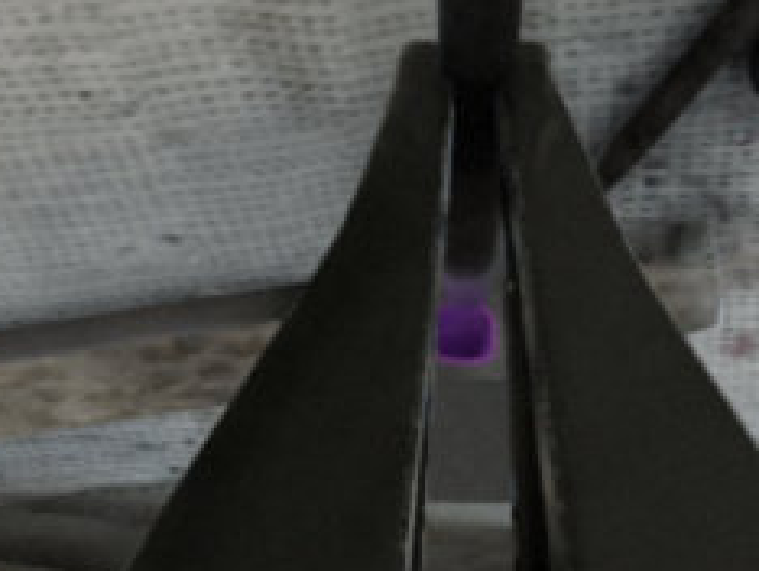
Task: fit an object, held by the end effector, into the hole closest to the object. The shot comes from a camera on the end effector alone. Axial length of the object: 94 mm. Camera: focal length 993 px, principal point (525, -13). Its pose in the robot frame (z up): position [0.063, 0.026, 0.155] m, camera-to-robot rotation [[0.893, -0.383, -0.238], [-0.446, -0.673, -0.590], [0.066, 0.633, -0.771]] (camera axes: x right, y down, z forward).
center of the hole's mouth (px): (462, 332)
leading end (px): (465, 302)
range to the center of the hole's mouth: 18.1 cm
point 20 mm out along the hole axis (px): (478, 263)
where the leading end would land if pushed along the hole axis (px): (462, 318)
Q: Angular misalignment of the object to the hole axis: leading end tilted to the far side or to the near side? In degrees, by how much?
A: far side, 13 degrees
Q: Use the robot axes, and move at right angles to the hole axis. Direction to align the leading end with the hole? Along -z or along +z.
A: +z
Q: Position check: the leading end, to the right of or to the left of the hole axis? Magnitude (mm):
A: left, 0.6 mm
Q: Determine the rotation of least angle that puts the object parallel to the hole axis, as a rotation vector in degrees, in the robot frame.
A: [-9, 7, -7]
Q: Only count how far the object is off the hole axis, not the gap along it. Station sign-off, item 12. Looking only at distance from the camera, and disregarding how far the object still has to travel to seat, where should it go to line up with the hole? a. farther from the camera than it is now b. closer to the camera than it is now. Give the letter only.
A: b
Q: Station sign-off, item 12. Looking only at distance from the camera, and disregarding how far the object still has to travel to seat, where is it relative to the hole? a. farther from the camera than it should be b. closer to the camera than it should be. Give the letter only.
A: a
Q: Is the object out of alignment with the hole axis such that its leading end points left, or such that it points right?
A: right
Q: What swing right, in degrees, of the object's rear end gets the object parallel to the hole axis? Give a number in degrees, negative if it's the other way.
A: 4
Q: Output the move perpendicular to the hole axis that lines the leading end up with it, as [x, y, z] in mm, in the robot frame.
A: [0.0, 0.0, 2.8]
